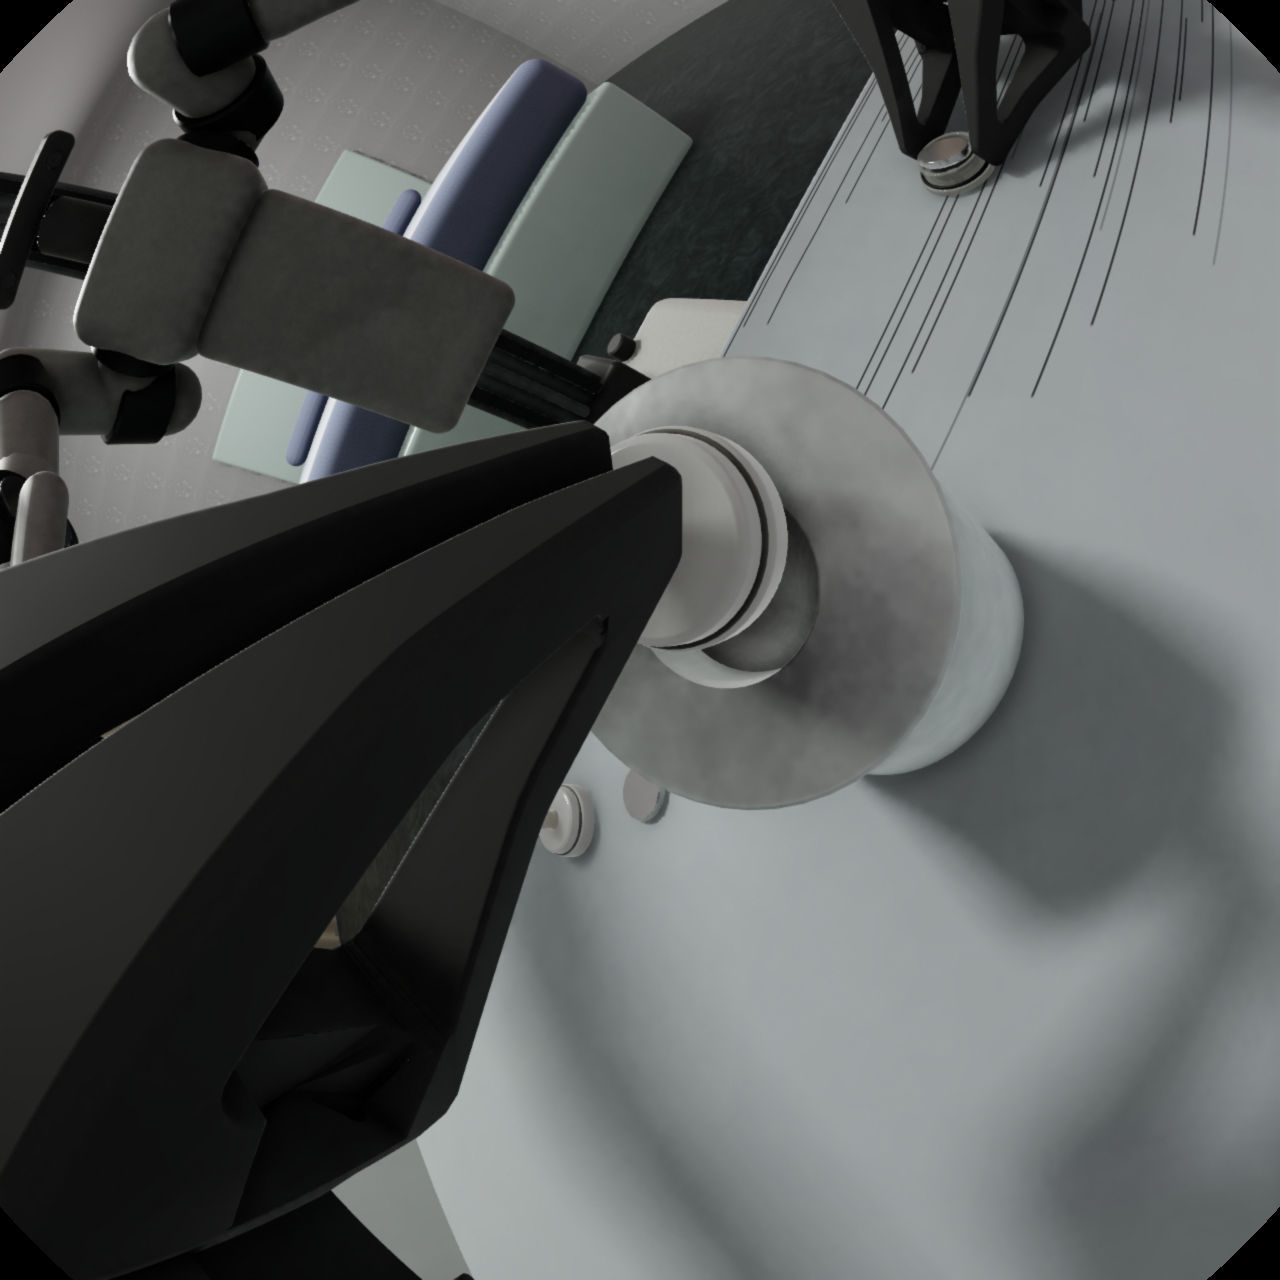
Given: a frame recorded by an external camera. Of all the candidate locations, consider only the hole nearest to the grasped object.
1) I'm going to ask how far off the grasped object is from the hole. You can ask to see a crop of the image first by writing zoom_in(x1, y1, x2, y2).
zoom_in(460, 330, 960, 830)
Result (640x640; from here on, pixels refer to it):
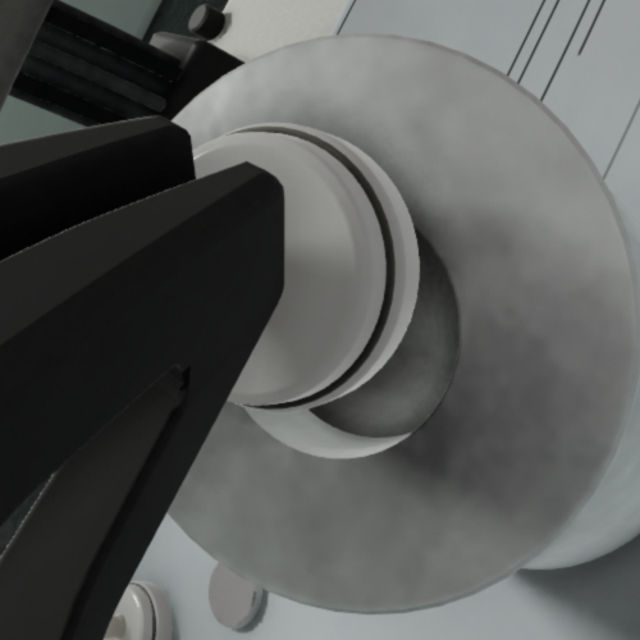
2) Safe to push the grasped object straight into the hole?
Not yet. Tilt the grasped object's tail end 3° up in the image and 2° toward the camera, pivoting on its leading end. Shift the grasped object 7 mm down in the image and 2 mm toward the camera. Then slide it straight in.
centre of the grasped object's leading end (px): (287, 267)
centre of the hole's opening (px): (330, 328)
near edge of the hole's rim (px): (460, 329)
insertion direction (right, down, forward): [0.50, -0.12, 0.85]
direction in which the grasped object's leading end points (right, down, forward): [0.53, -0.17, 0.83]
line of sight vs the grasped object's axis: 28°
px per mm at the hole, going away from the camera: 8.1
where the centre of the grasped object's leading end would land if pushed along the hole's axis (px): (315, 268)
